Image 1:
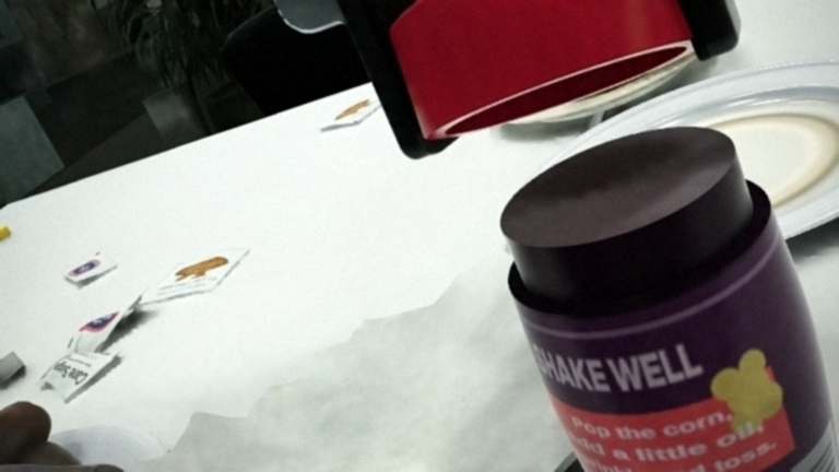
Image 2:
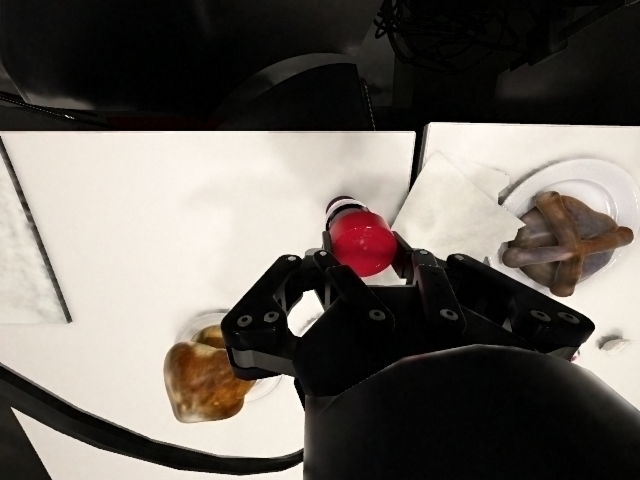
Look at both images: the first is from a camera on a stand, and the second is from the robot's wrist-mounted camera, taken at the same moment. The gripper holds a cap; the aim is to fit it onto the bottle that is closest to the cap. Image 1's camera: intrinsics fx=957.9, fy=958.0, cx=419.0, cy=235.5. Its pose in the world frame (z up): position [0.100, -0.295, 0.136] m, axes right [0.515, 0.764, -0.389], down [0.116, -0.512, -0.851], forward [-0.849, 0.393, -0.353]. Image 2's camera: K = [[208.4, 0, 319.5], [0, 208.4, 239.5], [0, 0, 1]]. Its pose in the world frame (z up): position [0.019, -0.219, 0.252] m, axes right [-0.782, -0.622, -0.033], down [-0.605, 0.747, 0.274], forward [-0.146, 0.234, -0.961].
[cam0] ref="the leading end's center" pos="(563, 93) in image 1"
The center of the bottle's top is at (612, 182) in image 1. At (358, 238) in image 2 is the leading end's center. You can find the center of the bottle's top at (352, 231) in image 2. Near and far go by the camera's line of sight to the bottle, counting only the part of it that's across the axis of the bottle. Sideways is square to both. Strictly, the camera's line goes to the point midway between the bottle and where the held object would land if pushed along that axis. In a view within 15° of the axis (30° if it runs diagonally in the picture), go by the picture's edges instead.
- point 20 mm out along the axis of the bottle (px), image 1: (574, 78)
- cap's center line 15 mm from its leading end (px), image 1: (535, 9)
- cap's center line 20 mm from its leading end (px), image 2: (363, 254)
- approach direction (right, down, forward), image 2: [0.03, -0.27, 0.96]
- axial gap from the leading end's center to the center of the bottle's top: 17.9 mm
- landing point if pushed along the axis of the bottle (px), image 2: (355, 232)
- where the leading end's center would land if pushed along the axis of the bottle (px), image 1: (597, 184)
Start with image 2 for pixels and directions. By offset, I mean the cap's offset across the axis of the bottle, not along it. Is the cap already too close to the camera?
No
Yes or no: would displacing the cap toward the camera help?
Yes
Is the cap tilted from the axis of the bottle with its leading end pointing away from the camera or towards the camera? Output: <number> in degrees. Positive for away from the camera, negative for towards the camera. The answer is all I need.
-20
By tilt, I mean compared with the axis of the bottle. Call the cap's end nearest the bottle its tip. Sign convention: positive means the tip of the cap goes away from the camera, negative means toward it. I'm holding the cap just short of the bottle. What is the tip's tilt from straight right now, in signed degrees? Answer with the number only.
-20
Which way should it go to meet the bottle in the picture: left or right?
Left
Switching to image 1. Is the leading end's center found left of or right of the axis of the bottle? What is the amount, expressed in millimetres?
left, 2.6 mm
